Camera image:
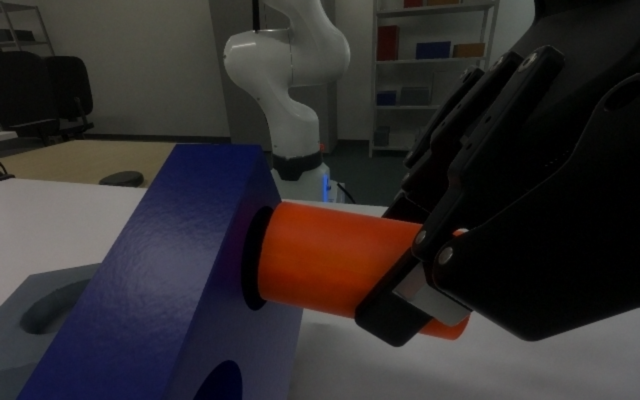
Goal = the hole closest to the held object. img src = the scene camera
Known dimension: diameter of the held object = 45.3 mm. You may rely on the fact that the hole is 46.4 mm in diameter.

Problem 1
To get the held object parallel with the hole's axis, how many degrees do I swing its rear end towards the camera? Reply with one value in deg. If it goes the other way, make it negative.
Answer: 4
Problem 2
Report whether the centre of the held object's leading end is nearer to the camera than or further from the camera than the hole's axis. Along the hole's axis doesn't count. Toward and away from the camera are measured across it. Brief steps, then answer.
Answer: Leading end at [275, 249], hole at [263, 256]
Gap along the axis ≈ 4.0 mm
Pushed straight in, it lands at [267, 248]
Its miss has a component of 2.5 px further from the camera
Scale that way ≈ 0.77 px/mm
Offset = 2.5 / 0.77 = 3.2 mm
=> Further
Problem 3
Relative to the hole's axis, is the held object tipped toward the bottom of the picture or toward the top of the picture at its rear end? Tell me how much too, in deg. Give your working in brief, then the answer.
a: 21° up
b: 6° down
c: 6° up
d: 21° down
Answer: Leading end at [275, 249]
50 mm back along its center line: [383, 269]
If it were straight, that would be at [385, 258]
The difference has a component of 12.0 px toward the bottom of the picture
At about 2.33 px/mm, that's 12.0 / 2.33 = 5.2 mm
Its rear end leans asin(5.2 / 50) = 6° that way, so its leading end points toward the top of the picture
=> b
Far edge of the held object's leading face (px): [286, 250]
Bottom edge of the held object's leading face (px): [265, 299]
